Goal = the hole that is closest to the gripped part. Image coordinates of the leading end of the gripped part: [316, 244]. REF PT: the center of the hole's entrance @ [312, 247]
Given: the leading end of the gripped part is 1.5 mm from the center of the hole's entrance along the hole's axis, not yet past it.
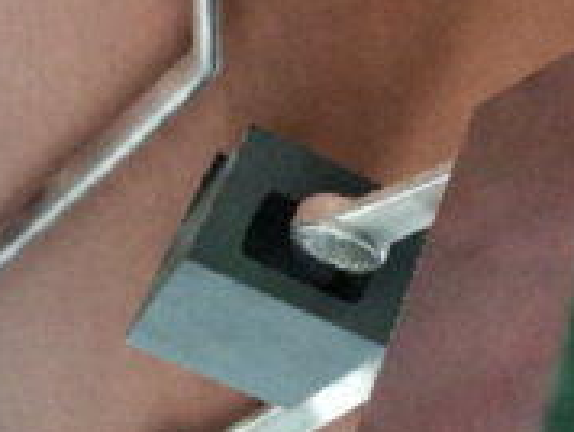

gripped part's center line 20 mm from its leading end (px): [386, 215]
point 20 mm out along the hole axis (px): [353, 208]
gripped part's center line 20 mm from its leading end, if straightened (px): [357, 205]

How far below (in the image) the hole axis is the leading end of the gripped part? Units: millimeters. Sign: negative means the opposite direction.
0

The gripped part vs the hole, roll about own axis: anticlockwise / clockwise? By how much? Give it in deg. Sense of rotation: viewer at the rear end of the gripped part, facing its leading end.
anticlockwise, 1 deg

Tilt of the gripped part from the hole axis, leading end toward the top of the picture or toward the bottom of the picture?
up

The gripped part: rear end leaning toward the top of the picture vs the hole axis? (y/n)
no

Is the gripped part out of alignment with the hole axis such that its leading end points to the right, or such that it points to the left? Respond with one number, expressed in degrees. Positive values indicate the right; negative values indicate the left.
-13

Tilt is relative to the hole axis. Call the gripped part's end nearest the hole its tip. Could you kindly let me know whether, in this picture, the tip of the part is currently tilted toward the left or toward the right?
The tip is tilted toward the left.
